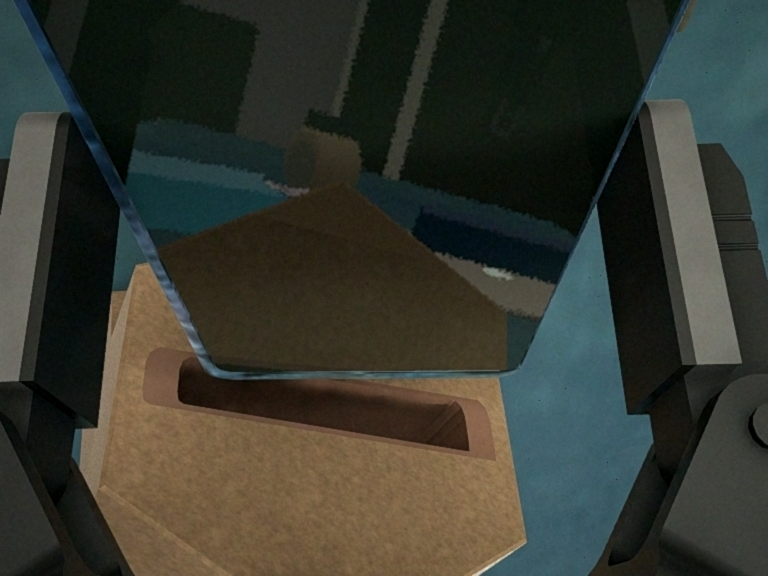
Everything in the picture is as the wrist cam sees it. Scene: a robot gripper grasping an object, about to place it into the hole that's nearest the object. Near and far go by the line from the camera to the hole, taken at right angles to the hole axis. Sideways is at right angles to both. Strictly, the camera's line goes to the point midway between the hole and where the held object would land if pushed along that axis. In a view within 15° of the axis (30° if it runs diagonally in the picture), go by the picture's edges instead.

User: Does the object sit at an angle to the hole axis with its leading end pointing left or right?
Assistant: Right
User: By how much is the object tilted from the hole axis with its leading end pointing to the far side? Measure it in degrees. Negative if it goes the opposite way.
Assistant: 24
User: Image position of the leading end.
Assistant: [361, 363]
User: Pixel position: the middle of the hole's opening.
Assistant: [332, 402]
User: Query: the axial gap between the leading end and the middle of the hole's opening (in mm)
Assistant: 18.3 mm
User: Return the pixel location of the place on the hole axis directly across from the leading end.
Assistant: [361, 363]
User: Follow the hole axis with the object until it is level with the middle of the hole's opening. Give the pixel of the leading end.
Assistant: [332, 401]
